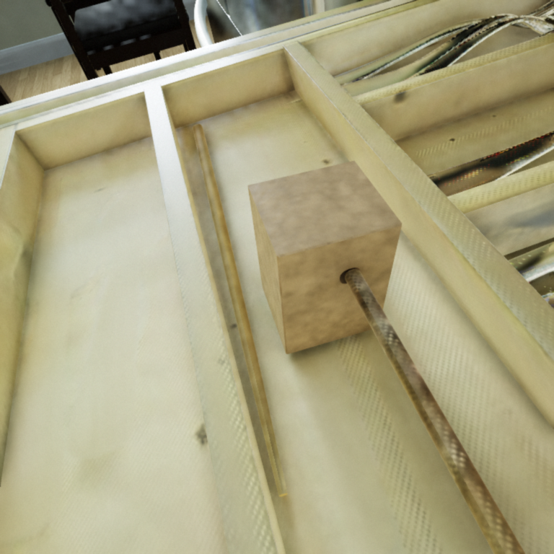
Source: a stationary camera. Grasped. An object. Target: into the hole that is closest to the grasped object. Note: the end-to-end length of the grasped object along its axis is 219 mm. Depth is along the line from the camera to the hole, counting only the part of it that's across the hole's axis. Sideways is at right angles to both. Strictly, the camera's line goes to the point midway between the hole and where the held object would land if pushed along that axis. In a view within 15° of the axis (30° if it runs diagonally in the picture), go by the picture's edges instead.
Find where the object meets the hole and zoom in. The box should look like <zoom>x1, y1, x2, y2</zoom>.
<zoom>310, 230, 430, 350</zoom>
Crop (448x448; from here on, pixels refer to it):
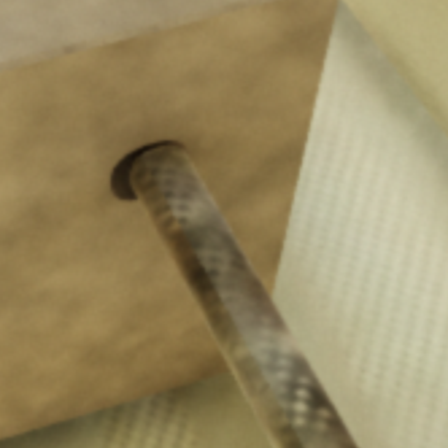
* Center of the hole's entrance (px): (149, 171)
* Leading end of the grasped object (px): (154, 162)
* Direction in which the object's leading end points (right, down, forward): [-0.28, -0.71, 0.65]
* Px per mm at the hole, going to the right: 11.6
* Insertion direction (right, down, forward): [-0.28, -0.72, 0.64]
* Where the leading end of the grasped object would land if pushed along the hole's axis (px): (148, 150)
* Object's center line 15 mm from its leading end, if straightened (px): (230, 297)
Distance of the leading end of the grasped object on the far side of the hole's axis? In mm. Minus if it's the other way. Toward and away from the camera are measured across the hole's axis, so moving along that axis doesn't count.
-3
